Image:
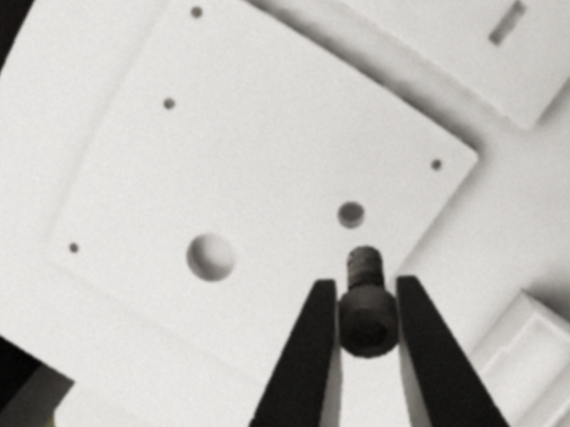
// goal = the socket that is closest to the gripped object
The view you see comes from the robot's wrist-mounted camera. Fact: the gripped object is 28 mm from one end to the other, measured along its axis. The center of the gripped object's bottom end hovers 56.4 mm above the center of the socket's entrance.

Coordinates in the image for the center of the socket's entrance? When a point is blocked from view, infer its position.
[351, 215]
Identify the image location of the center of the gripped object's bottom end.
[364, 259]
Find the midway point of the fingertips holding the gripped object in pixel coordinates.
[360, 293]
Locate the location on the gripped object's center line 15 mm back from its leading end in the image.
[366, 295]
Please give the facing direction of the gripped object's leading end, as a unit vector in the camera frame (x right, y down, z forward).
[-0.07, -0.60, 0.80]
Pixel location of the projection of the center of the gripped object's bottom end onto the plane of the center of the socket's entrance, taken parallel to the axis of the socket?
[360, 203]
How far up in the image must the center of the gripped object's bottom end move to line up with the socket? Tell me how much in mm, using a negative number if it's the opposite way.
-4
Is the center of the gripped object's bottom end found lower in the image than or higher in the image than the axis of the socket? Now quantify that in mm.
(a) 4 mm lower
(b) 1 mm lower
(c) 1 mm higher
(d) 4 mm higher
d
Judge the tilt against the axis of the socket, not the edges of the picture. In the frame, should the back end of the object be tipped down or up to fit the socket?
up
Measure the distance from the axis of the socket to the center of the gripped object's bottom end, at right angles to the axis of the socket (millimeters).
5
